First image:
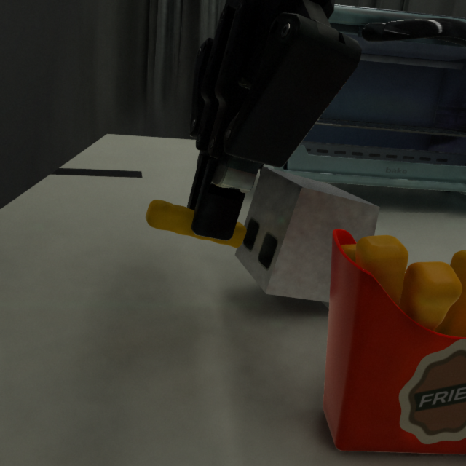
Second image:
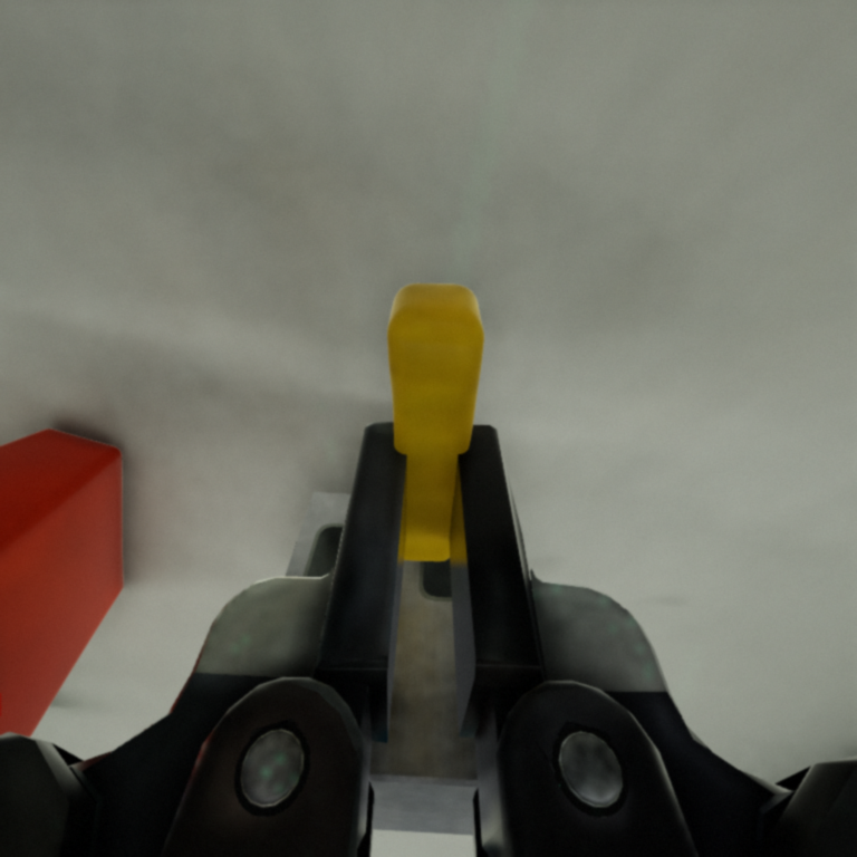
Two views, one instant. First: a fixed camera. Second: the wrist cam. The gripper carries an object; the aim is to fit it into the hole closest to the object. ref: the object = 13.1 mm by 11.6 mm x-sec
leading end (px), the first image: (242, 236)
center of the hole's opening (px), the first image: (250, 234)
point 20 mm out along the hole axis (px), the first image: (218, 227)
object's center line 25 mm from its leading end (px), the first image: (199, 224)
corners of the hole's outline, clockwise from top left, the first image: (250, 217), (259, 225), (251, 252), (242, 242)
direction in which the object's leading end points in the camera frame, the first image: [0.88, 0.23, 0.41]
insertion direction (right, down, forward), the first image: [0.91, 0.17, 0.38]
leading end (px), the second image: (424, 539)
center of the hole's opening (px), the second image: (457, 563)
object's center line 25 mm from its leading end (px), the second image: (428, 455)
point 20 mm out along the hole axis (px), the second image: (466, 502)
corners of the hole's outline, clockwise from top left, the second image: (425, 531), (487, 534), (493, 600), (422, 595)
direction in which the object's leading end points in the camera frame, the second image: [-0.03, 0.73, 0.68]
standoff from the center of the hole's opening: 8 mm
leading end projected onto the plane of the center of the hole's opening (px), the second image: (423, 561)
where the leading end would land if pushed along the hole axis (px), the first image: (255, 238)

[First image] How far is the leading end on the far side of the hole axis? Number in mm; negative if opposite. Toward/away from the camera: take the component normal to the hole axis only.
-7

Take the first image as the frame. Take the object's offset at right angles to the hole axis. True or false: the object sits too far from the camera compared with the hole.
False

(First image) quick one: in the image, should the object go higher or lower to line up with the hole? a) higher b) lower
a

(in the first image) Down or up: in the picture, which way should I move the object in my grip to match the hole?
up

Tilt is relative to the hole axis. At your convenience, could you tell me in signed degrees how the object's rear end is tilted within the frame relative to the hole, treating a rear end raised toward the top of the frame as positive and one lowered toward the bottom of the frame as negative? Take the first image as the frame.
+4°

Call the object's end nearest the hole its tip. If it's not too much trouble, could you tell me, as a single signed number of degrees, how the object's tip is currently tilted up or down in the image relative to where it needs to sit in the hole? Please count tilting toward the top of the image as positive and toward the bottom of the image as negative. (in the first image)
-4°

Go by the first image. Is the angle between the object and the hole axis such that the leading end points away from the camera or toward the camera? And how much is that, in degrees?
2 degrees away

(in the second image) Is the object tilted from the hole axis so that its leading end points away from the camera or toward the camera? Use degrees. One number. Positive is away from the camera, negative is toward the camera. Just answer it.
4

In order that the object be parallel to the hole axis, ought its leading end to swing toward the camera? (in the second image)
yes
